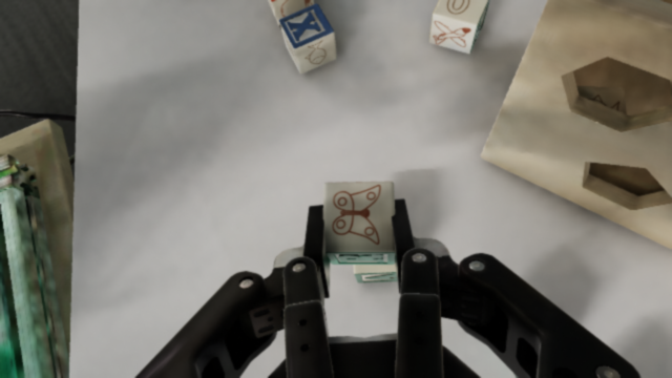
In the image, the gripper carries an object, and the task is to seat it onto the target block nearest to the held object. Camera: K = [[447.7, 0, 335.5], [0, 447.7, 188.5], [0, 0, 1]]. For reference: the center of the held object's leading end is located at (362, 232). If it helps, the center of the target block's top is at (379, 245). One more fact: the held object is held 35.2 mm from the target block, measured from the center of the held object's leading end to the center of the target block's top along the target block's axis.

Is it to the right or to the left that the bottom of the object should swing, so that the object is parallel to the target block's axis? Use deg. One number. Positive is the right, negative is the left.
0.8
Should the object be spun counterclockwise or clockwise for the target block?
Counterclockwise
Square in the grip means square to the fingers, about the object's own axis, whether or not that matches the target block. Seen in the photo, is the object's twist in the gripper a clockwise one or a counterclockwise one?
It's a clockwise twist.
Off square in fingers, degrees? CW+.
+3.9°
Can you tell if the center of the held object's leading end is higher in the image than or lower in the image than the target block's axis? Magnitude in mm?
Lower, 2.6 mm
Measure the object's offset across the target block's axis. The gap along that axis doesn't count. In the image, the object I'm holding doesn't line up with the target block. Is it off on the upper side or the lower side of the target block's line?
lower
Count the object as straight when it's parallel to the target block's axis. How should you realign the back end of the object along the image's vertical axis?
Tilt it up
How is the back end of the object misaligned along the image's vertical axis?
Tilted down
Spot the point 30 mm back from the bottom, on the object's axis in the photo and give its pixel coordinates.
(359, 215)
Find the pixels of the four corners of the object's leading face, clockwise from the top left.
(331, 202), (393, 201), (395, 264), (330, 265)
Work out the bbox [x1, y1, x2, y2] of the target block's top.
[351, 216, 409, 274]
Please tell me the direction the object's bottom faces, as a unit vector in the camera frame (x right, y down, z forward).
[0.10, 0.33, 0.94]
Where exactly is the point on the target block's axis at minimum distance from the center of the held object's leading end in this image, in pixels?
(377, 227)
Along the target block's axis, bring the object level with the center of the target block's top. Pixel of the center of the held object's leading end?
(366, 250)
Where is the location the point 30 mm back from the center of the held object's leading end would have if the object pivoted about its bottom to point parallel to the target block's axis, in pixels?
(358, 213)
